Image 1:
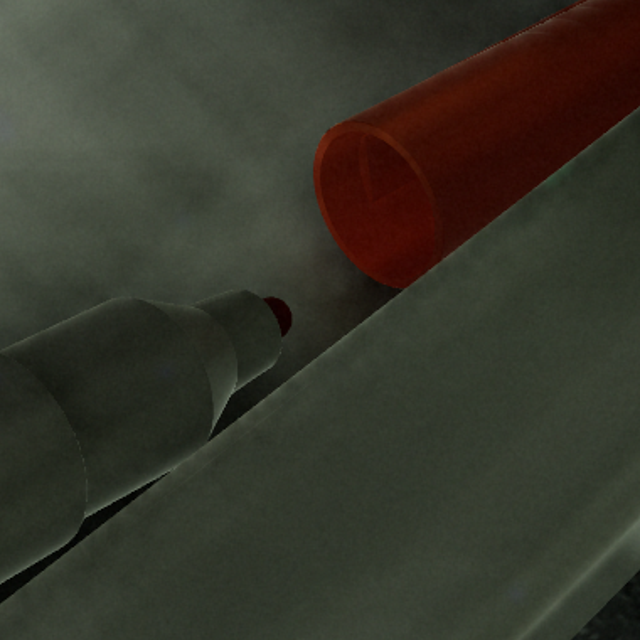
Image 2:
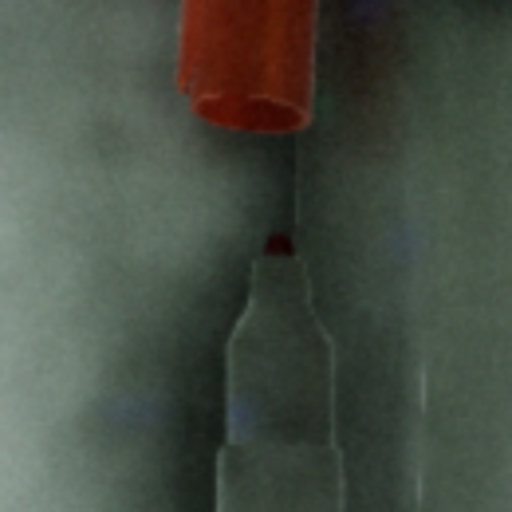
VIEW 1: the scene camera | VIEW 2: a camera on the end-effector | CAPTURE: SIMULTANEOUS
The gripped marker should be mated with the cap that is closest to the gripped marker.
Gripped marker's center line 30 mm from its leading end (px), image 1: [11, 449]
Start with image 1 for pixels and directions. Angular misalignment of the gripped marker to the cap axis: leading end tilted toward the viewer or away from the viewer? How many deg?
Away, 8°
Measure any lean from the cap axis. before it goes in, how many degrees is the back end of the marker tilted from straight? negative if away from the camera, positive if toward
+8°
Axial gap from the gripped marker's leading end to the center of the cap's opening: 16.5 mm
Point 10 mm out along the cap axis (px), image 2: [244, 181]
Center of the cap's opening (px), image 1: [376, 206]
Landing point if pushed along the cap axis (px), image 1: [420, 234]
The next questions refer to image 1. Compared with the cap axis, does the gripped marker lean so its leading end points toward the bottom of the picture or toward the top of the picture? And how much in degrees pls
Down, 2°
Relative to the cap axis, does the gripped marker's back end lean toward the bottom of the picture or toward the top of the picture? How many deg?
Up, 2°
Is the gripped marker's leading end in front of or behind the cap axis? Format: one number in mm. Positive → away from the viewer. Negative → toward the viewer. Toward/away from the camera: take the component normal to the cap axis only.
-3.4
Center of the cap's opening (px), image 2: [250, 113]
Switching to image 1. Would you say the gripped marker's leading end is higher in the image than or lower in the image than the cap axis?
Lower
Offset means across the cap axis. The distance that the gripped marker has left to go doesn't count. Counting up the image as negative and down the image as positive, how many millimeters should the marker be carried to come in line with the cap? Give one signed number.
-4.0 mm
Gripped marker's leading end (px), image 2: [278, 234]
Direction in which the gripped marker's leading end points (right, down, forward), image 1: [0.61, -0.36, 0.70]
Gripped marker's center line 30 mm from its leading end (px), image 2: [280, 451]
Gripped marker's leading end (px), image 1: [283, 312]
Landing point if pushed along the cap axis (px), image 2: [288, 121]
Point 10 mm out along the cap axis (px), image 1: [295, 250]
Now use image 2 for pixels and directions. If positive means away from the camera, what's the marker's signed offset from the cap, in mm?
+1.6 mm
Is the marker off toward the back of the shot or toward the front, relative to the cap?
Toward the back
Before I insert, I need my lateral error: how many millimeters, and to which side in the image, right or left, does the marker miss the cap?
5.0 mm, right
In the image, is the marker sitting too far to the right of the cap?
Yes
